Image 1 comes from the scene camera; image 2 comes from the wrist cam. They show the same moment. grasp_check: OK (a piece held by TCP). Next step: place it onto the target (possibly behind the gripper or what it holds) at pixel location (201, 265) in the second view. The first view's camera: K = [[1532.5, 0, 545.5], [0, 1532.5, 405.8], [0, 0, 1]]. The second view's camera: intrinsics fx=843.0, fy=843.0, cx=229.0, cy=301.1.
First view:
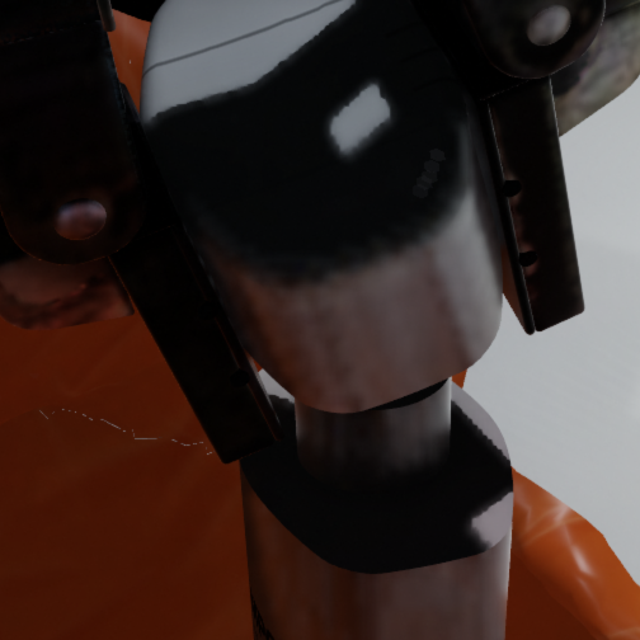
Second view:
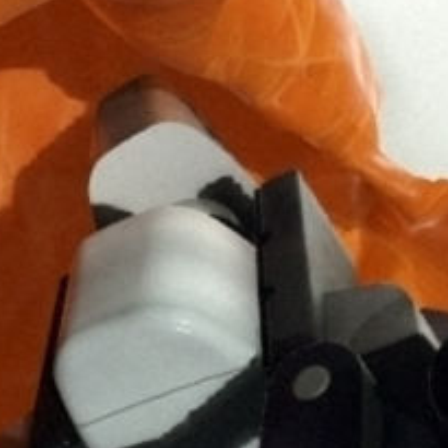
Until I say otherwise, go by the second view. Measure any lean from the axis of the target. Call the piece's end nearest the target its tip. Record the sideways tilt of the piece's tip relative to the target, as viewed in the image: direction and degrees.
Right, 13°
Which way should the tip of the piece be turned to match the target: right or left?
Left
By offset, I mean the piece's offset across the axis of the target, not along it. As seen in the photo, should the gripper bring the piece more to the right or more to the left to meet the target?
It should bring it more to the right.
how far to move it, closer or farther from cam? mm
closer, 3.1 mm
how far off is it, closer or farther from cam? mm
farther, 3.1 mm
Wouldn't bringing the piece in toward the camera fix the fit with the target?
Yes
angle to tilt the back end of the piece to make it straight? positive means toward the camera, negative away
+21°
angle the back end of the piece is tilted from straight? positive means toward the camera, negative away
-21°
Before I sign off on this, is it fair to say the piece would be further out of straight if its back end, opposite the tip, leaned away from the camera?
Yes
